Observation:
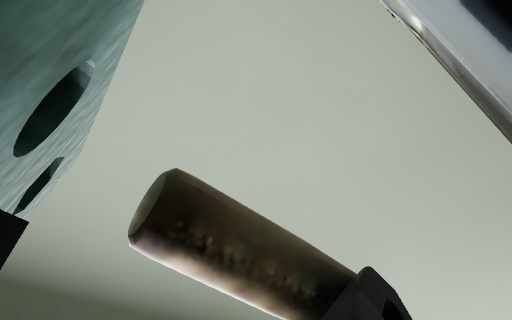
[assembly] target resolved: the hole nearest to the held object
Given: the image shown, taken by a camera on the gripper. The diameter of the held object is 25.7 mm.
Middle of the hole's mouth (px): (57, 108)
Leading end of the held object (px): (147, 202)
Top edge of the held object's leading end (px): (169, 166)
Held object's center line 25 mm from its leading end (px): (220, 241)
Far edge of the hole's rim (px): (66, 117)
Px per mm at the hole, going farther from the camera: 0.9
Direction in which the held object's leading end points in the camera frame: [-0.78, -0.51, -0.36]
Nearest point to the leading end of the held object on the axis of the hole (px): (162, 179)
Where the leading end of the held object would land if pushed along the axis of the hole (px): (36, 131)
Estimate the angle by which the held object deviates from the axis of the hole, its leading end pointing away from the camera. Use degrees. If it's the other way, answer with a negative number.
-6
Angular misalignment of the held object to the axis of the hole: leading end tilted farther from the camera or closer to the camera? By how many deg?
6° closer
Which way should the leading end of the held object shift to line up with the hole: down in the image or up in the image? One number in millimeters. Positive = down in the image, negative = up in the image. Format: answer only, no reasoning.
-7.7
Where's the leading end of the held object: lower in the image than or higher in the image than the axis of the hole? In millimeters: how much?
7.7 mm lower
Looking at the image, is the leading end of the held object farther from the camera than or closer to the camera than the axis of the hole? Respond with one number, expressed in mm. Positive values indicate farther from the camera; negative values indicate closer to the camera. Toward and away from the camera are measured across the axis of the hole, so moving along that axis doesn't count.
-1.8
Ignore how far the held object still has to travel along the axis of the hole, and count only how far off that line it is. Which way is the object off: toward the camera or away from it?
Toward the camera, 1.8 mm.
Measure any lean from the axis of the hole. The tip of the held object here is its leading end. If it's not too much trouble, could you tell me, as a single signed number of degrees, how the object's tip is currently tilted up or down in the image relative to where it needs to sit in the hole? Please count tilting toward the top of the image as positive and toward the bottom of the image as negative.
-5°
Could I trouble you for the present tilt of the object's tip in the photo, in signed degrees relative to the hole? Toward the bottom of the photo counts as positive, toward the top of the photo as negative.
+5°
